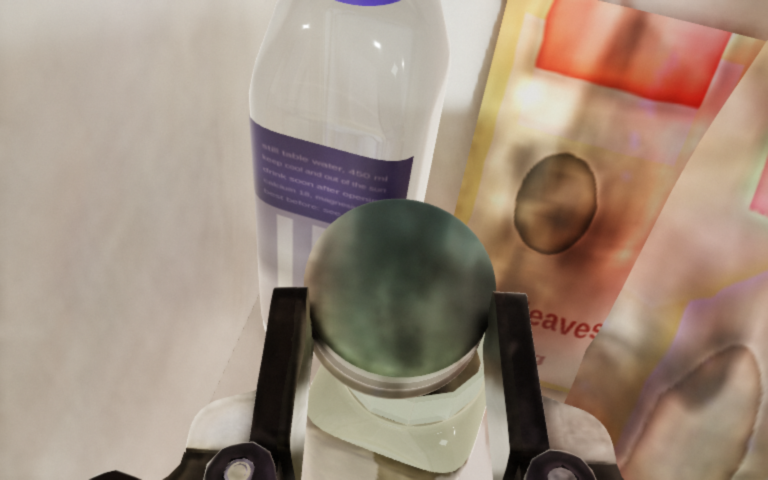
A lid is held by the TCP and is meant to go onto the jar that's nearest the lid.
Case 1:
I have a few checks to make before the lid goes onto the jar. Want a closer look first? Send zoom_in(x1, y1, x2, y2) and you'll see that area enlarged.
zoom_in(180, 120, 540, 480)
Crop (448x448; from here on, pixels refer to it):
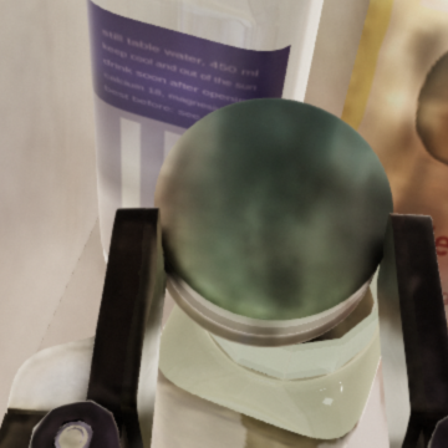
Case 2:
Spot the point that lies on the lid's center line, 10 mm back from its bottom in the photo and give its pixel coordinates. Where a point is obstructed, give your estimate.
(270, 213)
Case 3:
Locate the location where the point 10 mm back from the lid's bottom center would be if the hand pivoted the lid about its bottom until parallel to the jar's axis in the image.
(271, 204)
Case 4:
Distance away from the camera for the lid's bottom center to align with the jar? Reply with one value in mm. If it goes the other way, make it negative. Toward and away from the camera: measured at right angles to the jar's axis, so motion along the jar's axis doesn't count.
-0.8
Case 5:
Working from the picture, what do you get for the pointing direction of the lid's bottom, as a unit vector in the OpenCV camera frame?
[-0.06, 0.47, 0.88]
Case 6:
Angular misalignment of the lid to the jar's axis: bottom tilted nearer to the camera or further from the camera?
further
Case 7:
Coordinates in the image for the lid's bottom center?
(266, 234)
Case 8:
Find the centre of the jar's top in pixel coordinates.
(295, 262)
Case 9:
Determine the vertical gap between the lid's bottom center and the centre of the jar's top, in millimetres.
6.4
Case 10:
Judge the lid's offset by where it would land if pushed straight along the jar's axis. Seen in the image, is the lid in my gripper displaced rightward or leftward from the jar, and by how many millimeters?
Leftward, 6.7 mm
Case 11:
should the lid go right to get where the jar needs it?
yes
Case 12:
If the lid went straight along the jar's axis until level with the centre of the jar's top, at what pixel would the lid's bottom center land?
(263, 252)
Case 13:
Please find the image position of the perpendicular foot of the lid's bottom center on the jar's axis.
(299, 244)
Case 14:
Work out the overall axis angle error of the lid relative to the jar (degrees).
11
